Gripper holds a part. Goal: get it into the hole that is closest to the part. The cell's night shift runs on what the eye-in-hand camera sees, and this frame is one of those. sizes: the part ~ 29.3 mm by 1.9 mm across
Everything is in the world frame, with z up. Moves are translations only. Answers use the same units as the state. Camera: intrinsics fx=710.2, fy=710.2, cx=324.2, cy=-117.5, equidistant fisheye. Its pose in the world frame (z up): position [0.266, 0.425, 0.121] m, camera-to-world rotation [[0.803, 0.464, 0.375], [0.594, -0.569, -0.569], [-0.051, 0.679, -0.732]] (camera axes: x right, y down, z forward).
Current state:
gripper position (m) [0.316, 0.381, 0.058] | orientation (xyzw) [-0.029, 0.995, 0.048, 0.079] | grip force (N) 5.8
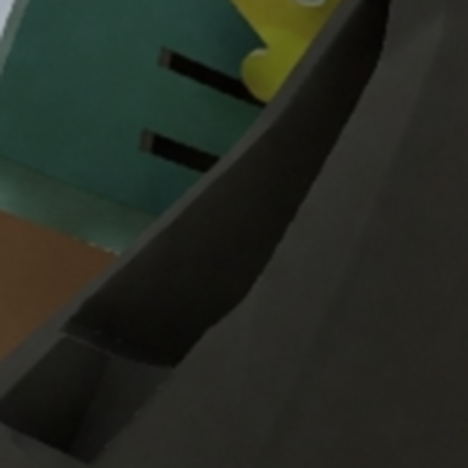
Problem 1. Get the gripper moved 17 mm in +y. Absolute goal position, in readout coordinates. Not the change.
[0.316, 0.398, 0.058]

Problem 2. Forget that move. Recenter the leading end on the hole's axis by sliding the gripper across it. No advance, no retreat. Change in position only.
[0.000, 0.000, 0.001]
